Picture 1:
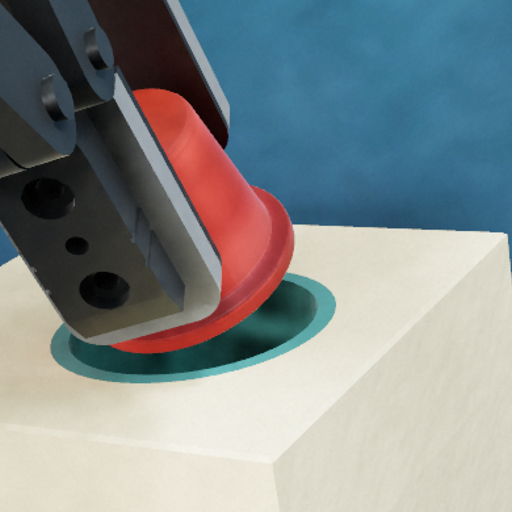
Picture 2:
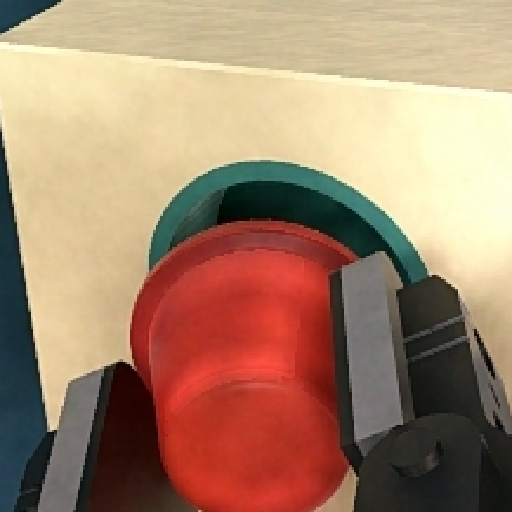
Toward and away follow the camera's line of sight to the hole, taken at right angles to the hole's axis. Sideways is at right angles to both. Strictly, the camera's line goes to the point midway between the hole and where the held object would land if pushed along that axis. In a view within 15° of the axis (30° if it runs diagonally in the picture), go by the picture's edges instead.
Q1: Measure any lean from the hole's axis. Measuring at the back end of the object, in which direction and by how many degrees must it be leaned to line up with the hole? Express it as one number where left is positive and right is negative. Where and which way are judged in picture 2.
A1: +19°
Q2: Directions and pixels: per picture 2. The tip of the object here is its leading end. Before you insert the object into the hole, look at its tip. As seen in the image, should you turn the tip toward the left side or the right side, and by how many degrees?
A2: The right side, 19 degrees
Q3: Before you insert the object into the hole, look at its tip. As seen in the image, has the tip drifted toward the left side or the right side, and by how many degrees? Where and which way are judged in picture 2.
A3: The left side, 19 degrees
